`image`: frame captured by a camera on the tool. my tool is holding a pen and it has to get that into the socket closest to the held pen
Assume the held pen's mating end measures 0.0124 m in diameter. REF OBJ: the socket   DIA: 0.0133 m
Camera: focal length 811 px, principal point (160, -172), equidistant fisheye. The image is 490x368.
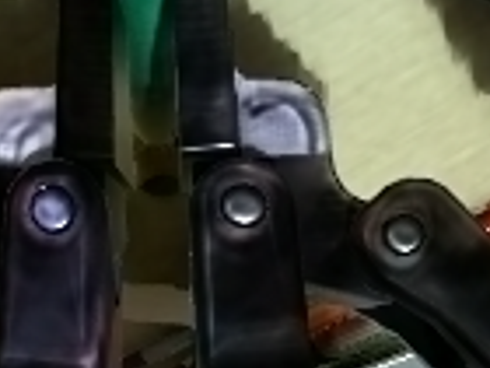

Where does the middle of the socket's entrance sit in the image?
(162, 169)
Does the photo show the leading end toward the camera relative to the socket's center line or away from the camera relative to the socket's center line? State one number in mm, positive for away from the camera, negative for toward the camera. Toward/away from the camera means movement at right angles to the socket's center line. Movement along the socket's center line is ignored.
7.0
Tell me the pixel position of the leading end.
(159, 135)
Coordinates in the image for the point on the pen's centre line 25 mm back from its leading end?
(155, 94)
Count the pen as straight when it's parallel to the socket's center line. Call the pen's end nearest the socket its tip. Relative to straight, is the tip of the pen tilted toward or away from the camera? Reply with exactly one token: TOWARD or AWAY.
AWAY
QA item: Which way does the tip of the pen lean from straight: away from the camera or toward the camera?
The tip leans 4.1° away from the camera.
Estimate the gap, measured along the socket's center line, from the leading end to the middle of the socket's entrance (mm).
3.9
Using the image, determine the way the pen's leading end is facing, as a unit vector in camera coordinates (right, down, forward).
[0.03, 0.65, 0.76]
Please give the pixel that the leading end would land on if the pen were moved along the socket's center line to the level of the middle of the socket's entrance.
(159, 141)
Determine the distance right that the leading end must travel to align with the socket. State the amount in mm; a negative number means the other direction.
0.5
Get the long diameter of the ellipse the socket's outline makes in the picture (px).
59
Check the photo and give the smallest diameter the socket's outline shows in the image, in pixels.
54
